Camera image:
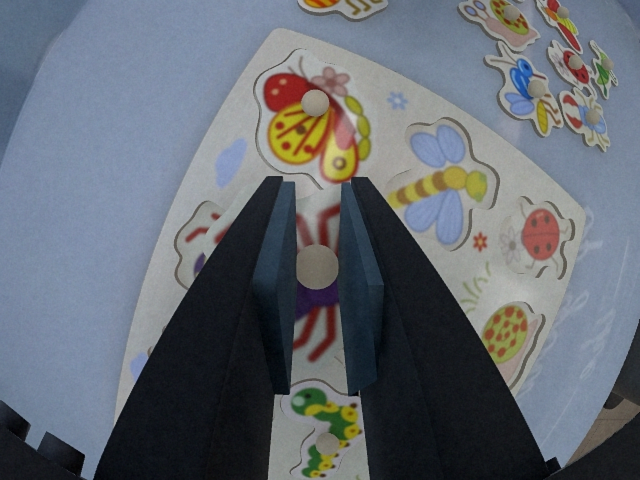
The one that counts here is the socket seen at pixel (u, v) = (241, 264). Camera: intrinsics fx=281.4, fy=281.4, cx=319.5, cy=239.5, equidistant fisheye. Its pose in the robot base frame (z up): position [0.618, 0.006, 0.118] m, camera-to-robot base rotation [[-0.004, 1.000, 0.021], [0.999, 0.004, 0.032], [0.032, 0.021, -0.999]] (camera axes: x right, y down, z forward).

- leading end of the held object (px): (309, 276)
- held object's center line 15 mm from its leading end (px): (308, 285)
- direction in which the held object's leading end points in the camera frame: [-0.02, -0.03, 1.00]
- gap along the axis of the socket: 35.3 mm
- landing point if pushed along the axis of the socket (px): (309, 263)
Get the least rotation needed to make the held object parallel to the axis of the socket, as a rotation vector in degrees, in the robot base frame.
[-1, 0, 0]
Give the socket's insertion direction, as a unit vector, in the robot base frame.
[0.00, 0.00, -1.00]
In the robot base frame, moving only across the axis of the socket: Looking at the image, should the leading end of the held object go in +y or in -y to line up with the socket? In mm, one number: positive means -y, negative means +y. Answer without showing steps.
+30.1
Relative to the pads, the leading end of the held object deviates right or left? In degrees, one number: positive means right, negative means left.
0
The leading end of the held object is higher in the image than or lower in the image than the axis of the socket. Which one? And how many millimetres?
higher, 0.5 mm
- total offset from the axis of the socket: 30.1 mm
